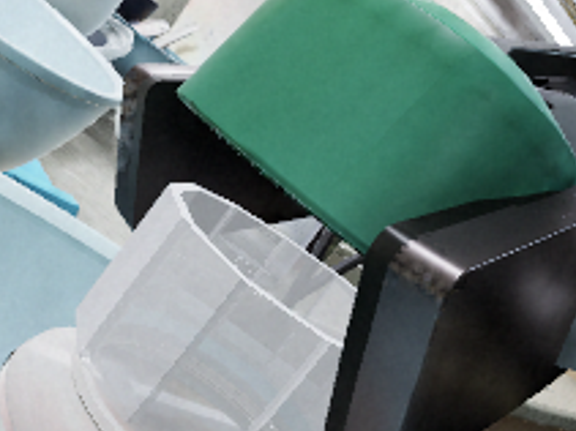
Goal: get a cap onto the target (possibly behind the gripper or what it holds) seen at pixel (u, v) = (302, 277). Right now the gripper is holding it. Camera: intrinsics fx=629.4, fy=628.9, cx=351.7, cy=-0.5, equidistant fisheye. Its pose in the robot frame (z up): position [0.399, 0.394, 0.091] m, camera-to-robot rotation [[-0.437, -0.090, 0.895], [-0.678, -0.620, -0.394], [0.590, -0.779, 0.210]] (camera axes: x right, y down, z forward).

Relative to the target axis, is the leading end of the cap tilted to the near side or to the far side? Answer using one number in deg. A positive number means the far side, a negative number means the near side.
-6.7
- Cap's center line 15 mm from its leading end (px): (404, 117)
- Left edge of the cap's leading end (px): (179, 99)

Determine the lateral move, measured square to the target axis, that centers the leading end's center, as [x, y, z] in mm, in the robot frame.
[-0.8, -2.6, 0.0]
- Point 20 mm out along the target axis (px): (412, 130)

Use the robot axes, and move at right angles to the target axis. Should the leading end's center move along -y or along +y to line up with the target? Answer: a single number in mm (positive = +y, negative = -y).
-3

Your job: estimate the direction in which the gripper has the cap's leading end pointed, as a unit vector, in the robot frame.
[-0.05, 0.13, -0.99]
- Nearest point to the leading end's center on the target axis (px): (334, 235)
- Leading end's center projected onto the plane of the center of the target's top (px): (281, 263)

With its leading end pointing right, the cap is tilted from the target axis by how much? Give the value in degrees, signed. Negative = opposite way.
-4.3

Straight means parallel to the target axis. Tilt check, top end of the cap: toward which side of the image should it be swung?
Left

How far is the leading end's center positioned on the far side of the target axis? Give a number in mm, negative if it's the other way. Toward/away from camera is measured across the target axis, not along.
-1
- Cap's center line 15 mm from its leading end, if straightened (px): (397, 108)
